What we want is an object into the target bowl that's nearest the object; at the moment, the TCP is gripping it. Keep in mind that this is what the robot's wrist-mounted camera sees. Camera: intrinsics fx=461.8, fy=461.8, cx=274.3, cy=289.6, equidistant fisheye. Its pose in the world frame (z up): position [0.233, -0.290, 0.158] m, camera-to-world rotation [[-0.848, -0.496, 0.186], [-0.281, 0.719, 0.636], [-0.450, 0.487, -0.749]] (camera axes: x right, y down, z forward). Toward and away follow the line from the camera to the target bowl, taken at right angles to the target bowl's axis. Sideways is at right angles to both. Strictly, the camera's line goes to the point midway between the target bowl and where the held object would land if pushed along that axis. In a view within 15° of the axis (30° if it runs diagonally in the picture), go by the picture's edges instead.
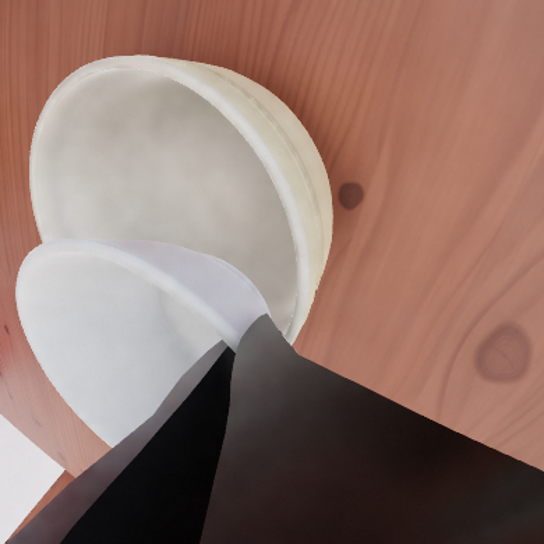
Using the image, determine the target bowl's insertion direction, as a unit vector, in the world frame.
[0.00, 0.00, -1.00]
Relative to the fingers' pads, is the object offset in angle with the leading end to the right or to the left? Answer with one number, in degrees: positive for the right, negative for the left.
+27
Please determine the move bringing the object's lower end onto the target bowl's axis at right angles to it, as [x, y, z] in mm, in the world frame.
[31.9, -6.0, 0.0]
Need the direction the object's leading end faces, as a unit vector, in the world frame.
[0.05, -0.04, -1.00]
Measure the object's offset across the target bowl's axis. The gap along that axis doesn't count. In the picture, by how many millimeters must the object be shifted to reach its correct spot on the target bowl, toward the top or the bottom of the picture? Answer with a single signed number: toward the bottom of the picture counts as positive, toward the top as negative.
-31 mm
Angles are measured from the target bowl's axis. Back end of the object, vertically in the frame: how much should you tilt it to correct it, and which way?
4°, up
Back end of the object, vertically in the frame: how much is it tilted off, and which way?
4°, down
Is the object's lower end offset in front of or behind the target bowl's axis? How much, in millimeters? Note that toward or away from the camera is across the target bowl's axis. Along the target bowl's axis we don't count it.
11 mm in front
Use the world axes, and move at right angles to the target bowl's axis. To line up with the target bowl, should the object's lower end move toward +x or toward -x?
+x
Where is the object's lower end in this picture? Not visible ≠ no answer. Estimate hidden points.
(212, 309)
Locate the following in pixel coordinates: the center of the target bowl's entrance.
(139, 242)
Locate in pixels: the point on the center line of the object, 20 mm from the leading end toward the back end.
(175, 351)
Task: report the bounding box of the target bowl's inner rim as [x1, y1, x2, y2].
[34, 68, 296, 380]
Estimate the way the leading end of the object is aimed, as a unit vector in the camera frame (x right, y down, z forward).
[0.42, -0.54, 0.73]
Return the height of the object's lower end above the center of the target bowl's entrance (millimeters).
2
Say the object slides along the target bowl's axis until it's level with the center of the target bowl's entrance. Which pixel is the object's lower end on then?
(216, 306)
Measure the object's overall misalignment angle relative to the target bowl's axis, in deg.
4
